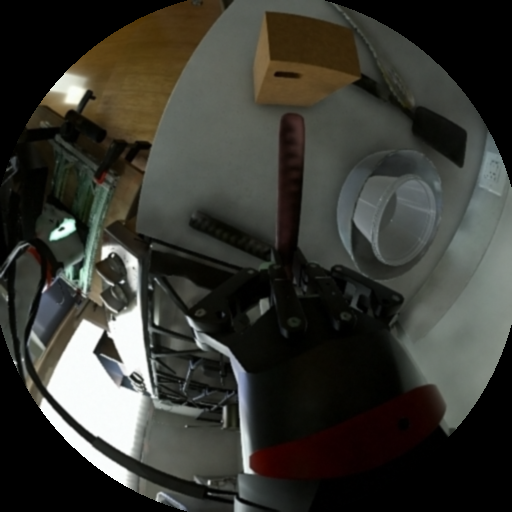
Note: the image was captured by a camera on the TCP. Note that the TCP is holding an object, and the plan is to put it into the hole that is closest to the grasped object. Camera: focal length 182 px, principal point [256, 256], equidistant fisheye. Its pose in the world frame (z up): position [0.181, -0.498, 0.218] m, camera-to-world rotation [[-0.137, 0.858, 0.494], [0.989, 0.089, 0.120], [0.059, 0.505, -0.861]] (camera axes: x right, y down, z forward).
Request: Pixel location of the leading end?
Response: [291, 113]

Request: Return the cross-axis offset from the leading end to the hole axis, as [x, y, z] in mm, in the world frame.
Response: [0.1, -0.5, 0.1]

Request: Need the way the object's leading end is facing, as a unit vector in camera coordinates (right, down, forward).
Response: [-0.03, -0.82, -0.57]

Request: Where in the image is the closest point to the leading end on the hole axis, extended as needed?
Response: [291, 113]

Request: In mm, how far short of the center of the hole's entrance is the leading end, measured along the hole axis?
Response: 33 mm

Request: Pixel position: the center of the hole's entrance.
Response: [288, 75]

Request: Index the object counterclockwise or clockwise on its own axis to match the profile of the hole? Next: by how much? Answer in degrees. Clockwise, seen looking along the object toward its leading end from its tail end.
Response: Clockwise, 2 deg

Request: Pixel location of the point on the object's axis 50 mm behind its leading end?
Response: [291, 177]

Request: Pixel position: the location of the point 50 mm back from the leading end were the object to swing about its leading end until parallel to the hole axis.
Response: [293, 178]

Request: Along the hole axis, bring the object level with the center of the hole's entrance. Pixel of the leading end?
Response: [289, 75]

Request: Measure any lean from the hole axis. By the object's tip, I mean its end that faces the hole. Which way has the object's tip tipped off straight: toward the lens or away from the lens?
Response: Toward the lens, by 4°.

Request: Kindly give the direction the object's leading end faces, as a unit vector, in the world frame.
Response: [-0.98, -0.17, 0.07]

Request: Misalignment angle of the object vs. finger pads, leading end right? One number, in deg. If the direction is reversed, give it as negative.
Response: -1

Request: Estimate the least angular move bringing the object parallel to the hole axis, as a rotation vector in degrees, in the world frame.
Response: [1, -4, 0]

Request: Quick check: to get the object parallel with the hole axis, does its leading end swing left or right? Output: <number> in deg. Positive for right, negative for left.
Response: -1

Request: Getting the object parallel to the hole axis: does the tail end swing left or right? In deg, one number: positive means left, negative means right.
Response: -1
